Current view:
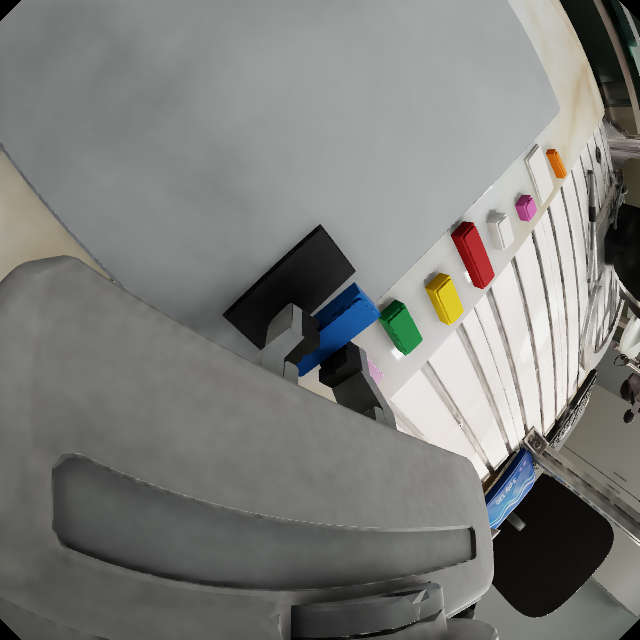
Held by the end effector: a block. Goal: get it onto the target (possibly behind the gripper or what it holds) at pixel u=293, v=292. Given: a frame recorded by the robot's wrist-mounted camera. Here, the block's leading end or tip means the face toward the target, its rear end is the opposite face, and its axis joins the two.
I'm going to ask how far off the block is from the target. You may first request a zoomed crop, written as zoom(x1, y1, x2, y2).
zoom(190, 170, 450, 430)
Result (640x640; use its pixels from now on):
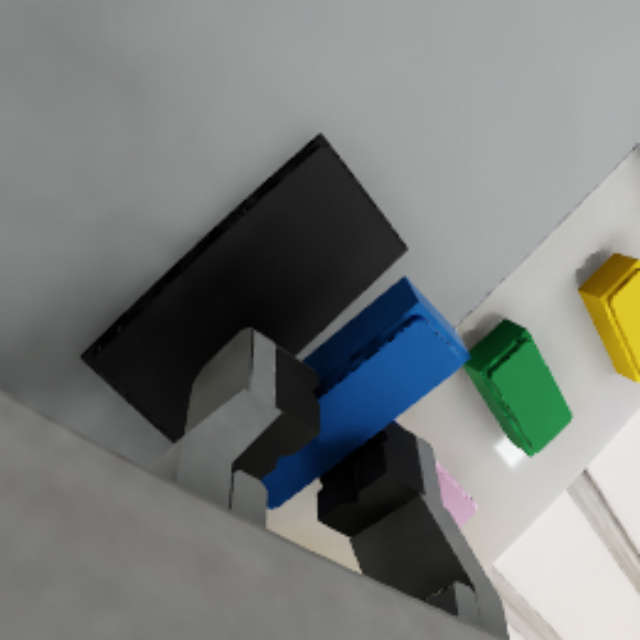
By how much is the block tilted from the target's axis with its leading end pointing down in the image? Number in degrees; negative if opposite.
-13
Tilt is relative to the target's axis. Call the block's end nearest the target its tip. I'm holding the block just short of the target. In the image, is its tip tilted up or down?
Up
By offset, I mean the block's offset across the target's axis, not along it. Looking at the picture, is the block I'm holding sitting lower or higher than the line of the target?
lower
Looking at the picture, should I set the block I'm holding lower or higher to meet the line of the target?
higher
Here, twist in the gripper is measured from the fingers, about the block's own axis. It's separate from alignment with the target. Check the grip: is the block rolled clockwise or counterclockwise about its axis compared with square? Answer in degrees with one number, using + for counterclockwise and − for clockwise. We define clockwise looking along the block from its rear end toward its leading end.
-8
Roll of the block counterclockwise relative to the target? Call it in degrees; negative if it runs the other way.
+6
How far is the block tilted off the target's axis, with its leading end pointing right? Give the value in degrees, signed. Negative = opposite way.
+12
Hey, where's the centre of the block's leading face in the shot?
(330, 384)
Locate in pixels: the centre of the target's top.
(255, 301)
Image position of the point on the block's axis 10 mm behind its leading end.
(340, 416)
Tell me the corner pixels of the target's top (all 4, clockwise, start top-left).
(87, 360), (325, 139), (408, 251), (192, 456)
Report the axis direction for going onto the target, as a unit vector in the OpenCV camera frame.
[-0.37, -0.33, 0.87]
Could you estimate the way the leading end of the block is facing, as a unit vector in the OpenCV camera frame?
[-0.15, -0.55, 0.82]
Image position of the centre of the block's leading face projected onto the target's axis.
(282, 324)
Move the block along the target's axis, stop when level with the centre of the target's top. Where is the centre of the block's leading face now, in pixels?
(300, 356)
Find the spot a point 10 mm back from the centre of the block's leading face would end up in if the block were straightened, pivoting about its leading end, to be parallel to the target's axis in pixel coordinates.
(352, 404)
